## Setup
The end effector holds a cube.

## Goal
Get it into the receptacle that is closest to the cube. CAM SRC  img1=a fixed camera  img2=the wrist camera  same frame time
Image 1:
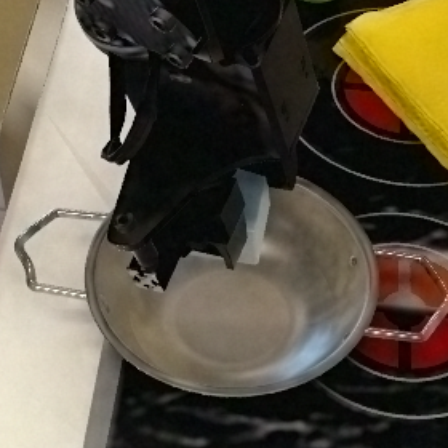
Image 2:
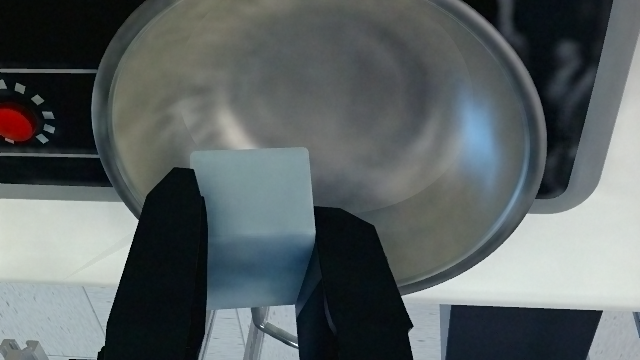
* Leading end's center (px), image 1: [227, 229]
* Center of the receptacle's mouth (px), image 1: [232, 269]
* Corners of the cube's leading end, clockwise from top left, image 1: [199, 193], [270, 203], [257, 266], [184, 255]
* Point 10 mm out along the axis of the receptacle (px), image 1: [233, 251]
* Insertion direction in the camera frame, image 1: [-0.07, 0.64, 0.77]
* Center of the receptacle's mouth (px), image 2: [312, 165]
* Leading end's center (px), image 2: [251, 188]
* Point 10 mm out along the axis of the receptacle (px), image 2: [307, 196]
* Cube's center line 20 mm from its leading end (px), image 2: [254, 260]
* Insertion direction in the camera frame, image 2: [0.10, -0.68, 0.73]
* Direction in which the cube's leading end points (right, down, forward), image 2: [-0.09, -0.72, 0.69]
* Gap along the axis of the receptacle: 0.5 cm
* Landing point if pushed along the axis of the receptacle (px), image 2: [254, 173]
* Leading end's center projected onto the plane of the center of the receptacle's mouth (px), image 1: [227, 238]
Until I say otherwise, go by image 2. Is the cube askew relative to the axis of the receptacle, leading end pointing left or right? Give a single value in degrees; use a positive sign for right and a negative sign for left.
-12
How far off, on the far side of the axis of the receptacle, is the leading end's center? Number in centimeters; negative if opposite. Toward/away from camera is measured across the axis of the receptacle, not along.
0.6
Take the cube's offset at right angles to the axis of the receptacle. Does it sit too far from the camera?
Yes.
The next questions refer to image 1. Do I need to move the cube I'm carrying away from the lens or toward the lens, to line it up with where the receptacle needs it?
I need to move it toward the lens.
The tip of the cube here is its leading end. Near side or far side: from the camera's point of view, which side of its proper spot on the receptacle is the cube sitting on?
Far side
